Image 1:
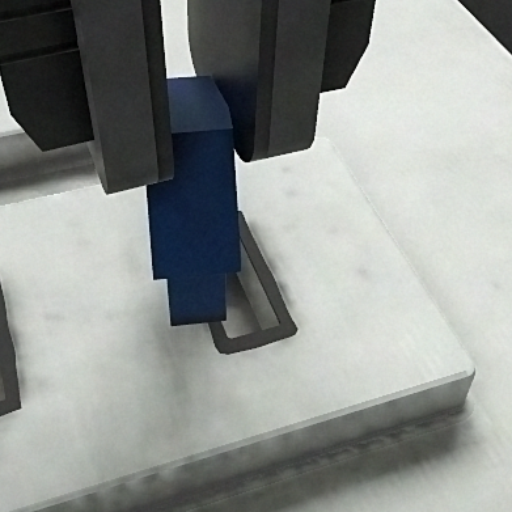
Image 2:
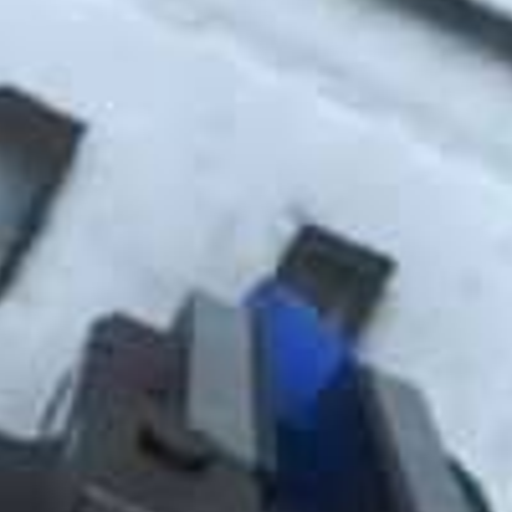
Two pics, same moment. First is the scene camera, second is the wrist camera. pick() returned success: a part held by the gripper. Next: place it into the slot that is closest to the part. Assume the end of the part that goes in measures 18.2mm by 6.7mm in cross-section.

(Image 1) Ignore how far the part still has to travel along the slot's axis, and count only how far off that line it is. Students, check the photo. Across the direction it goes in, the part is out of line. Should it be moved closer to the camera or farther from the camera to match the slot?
Farther
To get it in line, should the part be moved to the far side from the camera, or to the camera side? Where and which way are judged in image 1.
To the far side from the camera, 5 mm.
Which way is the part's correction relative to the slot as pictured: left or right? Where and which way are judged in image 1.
Right
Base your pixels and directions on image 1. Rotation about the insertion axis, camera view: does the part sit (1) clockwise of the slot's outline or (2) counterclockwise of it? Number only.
1
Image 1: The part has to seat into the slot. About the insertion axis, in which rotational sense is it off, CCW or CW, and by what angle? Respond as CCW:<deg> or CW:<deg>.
CW:11.5
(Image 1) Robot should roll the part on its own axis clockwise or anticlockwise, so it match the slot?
anticlockwise
